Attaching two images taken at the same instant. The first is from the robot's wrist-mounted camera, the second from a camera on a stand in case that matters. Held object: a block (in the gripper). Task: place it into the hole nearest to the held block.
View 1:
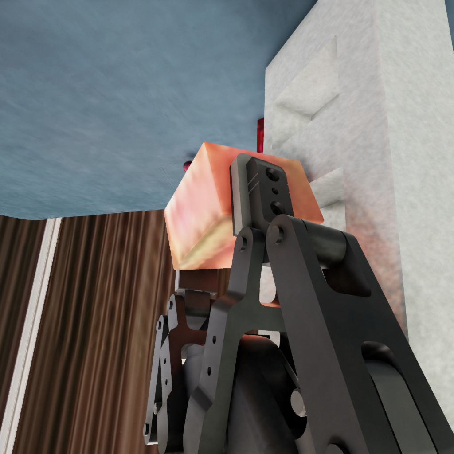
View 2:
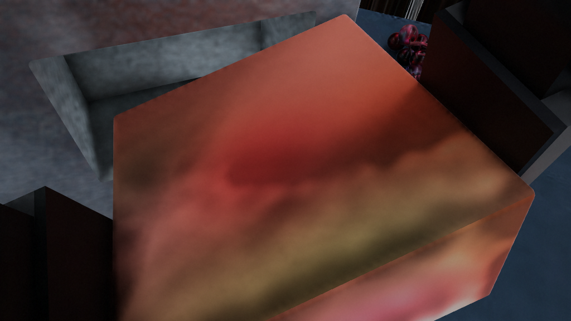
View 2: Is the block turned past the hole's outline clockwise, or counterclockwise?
counterclockwise
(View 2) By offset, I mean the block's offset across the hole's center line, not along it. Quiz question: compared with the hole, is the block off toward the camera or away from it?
Away from it
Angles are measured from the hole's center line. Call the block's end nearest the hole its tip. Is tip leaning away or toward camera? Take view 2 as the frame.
away
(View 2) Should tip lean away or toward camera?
toward
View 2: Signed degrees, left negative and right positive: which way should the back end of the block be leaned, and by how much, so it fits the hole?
+4°
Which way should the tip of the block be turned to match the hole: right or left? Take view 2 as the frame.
Left
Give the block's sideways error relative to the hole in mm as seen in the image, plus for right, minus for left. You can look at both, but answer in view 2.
+10.8 mm
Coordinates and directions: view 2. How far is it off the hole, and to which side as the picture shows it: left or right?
10.8 mm to the right
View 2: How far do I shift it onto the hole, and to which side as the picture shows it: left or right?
10.8 mm to the left
